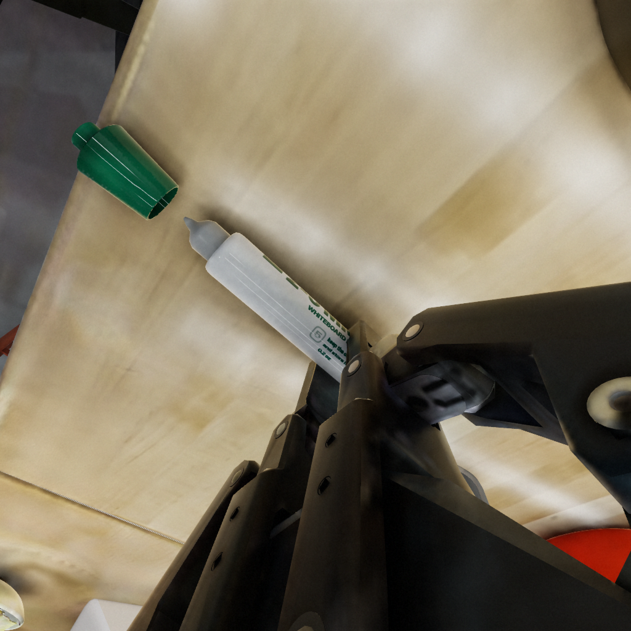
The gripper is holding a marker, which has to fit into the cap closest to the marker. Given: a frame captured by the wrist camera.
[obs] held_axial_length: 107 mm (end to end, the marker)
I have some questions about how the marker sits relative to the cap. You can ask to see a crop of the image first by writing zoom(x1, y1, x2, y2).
zoom(110, 190, 270, 350)
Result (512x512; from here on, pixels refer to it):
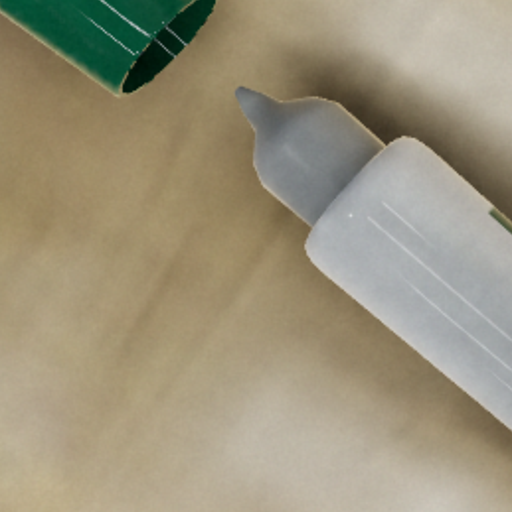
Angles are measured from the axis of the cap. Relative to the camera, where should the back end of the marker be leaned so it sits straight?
Away from the camera
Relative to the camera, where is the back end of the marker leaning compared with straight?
Toward the camera
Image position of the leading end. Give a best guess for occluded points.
(237, 89)
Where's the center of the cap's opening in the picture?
(170, 43)
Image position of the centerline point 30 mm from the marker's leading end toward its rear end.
(461, 284)
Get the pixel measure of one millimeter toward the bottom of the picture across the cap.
9.9
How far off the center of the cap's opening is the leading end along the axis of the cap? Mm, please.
7.3 mm
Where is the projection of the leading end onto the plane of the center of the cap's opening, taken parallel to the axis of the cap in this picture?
(176, 36)
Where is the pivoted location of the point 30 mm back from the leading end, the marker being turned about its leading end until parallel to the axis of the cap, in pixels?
(459, 282)
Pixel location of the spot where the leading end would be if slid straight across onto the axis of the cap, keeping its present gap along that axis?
(231, 96)
